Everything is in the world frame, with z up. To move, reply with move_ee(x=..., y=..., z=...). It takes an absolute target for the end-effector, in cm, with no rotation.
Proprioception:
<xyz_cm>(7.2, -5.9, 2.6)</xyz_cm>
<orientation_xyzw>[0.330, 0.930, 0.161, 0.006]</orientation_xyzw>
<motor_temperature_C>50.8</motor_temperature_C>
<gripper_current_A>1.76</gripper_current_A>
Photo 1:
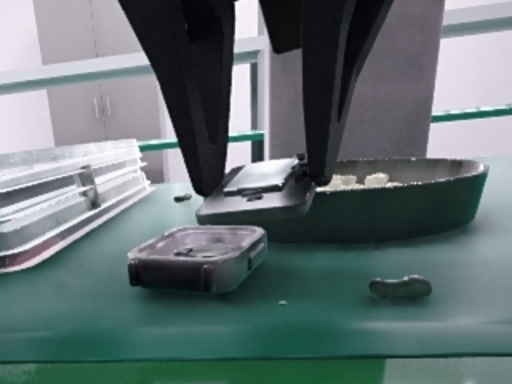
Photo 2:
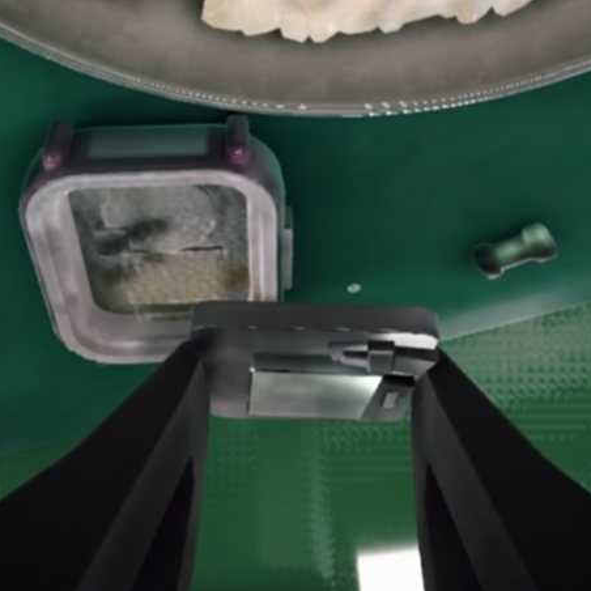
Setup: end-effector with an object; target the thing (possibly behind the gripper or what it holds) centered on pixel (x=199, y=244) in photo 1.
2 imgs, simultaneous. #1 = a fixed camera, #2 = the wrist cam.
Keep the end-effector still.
move_ee(x=7.2, y=-5.9, z=2.6)
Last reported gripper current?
1.76 A
